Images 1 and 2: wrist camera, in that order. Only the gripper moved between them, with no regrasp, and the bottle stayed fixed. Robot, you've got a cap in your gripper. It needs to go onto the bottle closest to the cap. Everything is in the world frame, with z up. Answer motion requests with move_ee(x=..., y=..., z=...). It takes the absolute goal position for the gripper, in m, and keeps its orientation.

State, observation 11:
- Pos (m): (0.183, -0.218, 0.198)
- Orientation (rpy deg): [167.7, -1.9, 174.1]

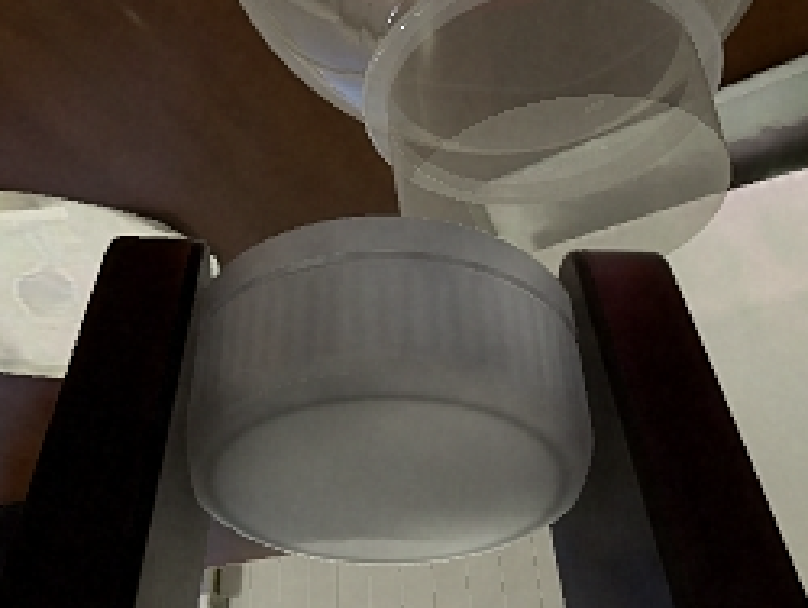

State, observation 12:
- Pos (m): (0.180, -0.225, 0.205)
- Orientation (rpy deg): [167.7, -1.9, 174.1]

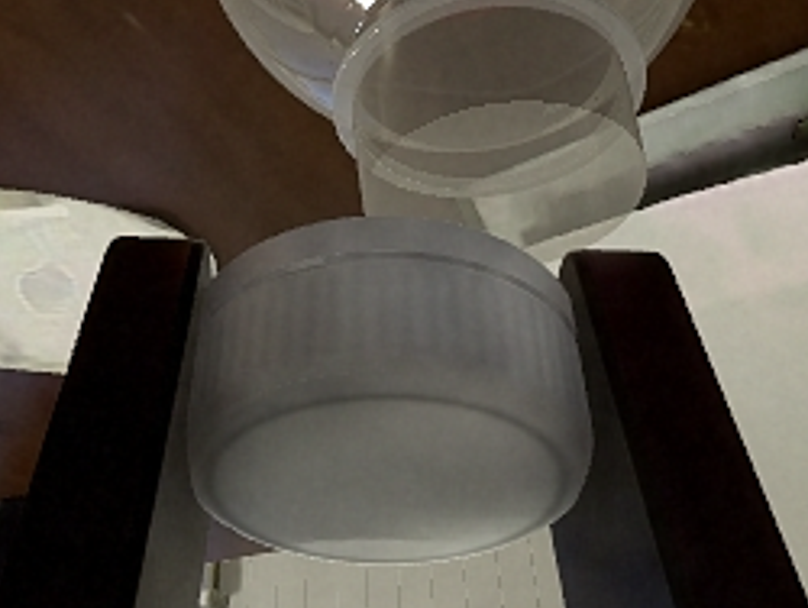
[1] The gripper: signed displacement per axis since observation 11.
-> (-0.003, -0.007, 0.007)

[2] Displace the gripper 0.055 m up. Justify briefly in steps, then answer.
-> Now at (0.180, -0.225, 0.205)
Move by (0.000, 0.000, 0.055)
x: 0.180 + 0.000 = 0.180
y: -0.225 + 0.000 = -0.225
z: 0.205 + 0.055 = 0.260
Answer: move_ee(x=0.180, y=-0.225, z=0.260)
